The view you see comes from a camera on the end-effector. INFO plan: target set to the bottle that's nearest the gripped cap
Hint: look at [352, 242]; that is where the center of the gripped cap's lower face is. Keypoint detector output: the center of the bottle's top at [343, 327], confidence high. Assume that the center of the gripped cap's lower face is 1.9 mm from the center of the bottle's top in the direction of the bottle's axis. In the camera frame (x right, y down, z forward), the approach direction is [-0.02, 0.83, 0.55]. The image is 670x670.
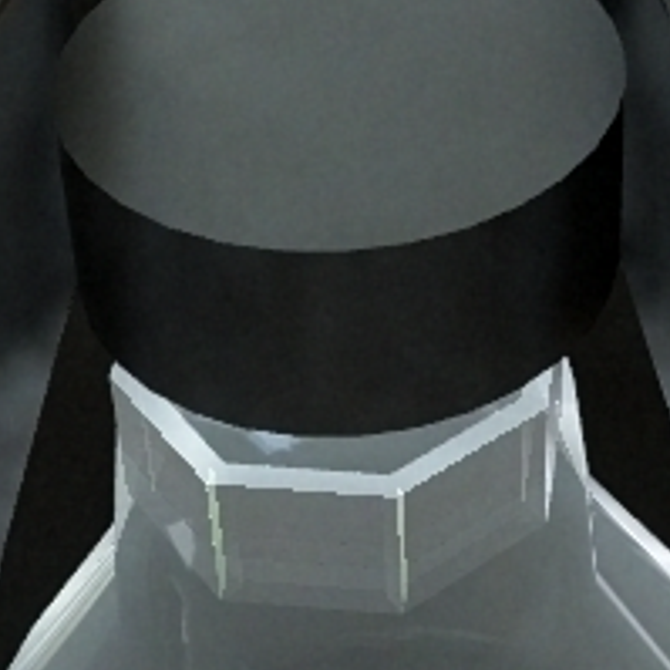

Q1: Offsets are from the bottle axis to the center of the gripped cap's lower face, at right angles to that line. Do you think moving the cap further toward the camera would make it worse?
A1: No
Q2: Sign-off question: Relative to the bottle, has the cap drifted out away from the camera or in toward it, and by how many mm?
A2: Out away from the camera, 4.8 mm
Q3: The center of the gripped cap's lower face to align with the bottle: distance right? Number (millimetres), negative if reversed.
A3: -0.8
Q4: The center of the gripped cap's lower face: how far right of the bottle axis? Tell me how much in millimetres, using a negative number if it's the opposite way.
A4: 0.8
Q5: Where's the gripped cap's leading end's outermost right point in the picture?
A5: [617, 221]
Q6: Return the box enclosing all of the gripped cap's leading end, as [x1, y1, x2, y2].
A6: [79, 84, 619, 437]
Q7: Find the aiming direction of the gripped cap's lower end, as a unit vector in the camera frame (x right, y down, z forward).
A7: [-0.02, 0.84, 0.54]
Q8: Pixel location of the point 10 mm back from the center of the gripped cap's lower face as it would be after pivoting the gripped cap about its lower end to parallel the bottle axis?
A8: [343, 97]
